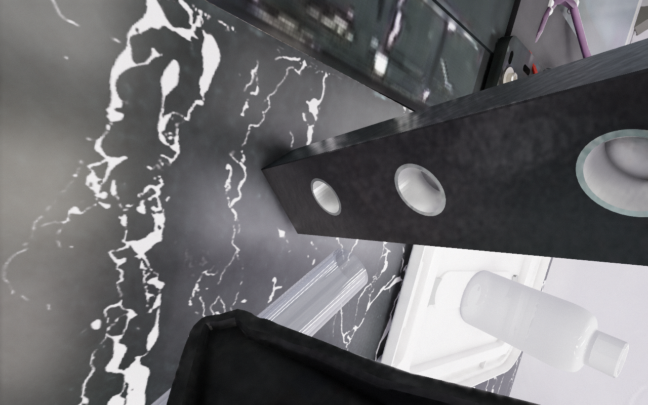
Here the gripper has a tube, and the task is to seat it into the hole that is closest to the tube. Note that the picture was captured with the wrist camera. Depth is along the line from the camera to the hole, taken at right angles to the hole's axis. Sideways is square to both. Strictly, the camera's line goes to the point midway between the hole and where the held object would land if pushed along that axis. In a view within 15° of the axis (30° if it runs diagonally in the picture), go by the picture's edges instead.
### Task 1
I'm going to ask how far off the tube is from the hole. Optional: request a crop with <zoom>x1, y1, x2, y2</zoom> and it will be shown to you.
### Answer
<zoom>270, 130, 530, 390</zoom>
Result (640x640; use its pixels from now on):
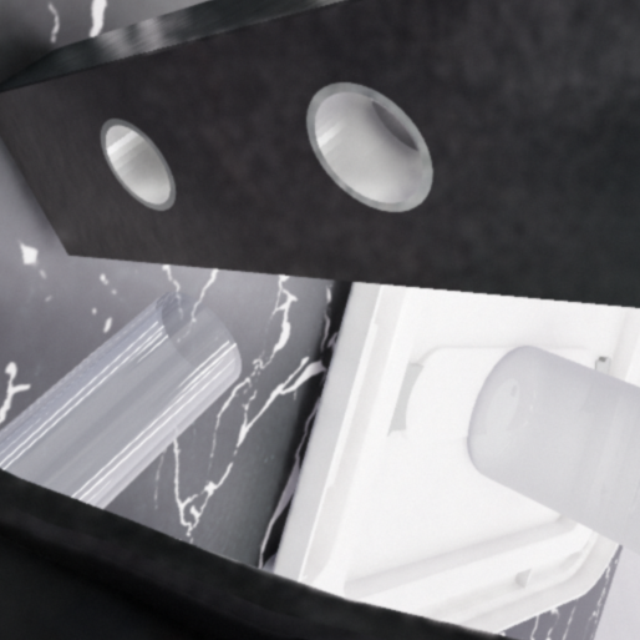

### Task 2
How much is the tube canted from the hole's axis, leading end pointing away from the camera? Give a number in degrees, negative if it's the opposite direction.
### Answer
6

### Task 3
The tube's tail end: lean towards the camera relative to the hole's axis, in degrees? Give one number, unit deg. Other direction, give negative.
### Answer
6

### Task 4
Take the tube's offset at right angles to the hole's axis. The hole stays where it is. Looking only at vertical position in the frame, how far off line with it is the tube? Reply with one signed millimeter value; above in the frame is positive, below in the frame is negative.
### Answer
-4 mm

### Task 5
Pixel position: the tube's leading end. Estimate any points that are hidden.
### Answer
[197, 338]

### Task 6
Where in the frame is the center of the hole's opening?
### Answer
[366, 148]

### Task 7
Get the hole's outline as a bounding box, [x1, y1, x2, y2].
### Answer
[315, 92, 422, 202]

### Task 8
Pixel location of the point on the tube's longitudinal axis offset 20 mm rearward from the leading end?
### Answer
[65, 456]

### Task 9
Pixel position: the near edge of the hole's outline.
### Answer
[399, 118]

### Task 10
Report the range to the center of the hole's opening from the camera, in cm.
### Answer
12.1 cm

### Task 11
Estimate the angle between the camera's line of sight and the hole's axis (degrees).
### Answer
50 degrees

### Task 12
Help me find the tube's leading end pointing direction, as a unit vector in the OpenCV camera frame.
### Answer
[0.68, -0.49, 0.55]

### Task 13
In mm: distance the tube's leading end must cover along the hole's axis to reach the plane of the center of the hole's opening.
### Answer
34 mm

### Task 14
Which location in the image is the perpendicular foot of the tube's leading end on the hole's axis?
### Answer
[178, 309]

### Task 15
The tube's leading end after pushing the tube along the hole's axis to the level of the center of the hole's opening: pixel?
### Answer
[382, 174]
